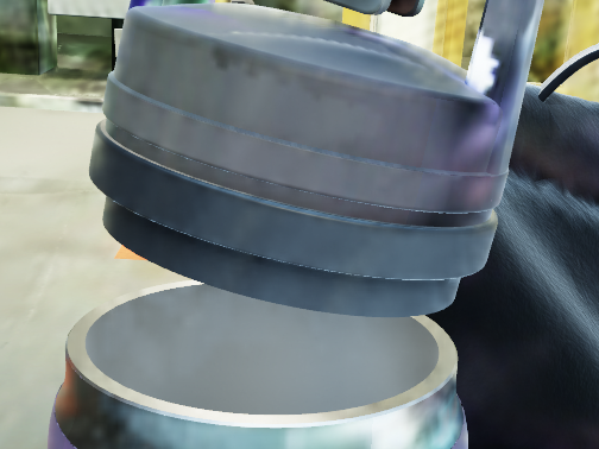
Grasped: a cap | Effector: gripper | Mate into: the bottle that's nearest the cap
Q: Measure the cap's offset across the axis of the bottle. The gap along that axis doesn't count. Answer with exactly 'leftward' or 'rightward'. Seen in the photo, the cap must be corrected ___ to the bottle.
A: leftward
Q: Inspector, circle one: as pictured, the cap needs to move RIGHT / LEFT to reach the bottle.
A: Left
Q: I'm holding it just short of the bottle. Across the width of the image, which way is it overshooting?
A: To the right.
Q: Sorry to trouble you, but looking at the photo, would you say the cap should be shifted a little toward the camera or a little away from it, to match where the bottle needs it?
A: toward
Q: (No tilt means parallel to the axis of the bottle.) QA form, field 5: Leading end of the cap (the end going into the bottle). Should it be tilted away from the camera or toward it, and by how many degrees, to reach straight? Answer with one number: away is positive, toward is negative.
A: 2°
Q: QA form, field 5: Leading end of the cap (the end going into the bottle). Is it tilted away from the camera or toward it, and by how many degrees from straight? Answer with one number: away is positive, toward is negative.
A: -2°
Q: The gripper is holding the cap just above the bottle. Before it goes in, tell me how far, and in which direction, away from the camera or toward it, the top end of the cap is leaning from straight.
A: 2 degrees, away from the camera
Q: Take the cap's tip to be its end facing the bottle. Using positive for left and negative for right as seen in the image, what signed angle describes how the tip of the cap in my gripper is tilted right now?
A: 10°
